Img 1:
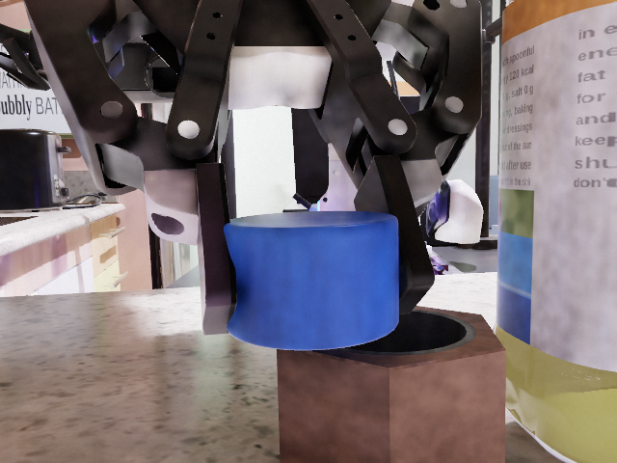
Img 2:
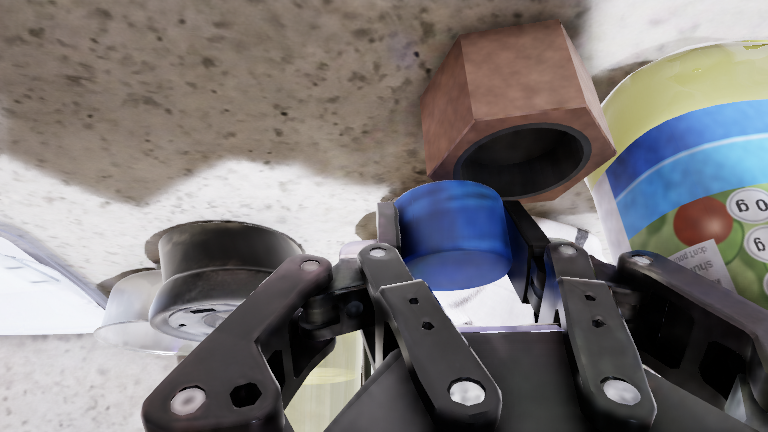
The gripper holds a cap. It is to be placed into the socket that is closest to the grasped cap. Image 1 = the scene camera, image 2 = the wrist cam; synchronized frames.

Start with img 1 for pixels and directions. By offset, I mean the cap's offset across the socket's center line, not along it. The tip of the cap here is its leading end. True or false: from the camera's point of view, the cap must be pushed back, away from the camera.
True

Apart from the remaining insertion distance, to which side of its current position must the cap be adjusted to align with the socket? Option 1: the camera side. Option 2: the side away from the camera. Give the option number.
2

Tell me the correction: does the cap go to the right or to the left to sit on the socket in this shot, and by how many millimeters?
To the right, 20 millimeters

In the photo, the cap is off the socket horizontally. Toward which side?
The left side

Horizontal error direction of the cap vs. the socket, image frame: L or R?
L
